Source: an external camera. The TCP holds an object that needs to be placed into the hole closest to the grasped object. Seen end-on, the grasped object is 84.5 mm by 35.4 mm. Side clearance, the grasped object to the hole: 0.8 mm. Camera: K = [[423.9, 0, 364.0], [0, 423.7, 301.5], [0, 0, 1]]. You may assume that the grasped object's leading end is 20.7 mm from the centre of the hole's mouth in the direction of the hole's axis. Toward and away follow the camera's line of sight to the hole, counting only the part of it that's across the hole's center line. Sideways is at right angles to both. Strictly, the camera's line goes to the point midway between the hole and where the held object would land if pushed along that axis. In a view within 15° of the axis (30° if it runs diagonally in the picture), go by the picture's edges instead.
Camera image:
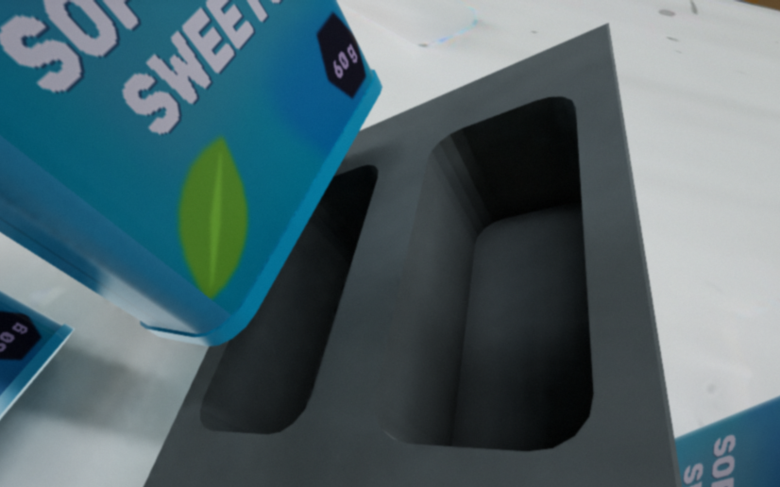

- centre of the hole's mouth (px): (296, 279)
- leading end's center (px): (274, 194)
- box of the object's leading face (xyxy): [140, 73, 391, 351]
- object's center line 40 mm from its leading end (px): (141, 37)
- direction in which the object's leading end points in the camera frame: [0.47, 0.56, 0.68]
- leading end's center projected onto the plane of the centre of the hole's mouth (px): (323, 247)

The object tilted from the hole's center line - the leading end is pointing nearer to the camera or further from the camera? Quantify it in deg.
further, 3°

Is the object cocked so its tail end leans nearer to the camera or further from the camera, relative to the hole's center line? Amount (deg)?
nearer, 3°

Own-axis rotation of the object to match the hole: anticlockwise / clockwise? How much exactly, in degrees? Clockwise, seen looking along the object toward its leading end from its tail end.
anticlockwise, 10°

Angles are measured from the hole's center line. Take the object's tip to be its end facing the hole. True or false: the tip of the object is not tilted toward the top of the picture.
True

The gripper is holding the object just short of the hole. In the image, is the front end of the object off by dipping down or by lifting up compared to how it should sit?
down

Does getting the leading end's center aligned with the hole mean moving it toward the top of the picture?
no

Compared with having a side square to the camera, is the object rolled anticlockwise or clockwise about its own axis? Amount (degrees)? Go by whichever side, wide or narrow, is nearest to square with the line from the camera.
anticlockwise, 35°
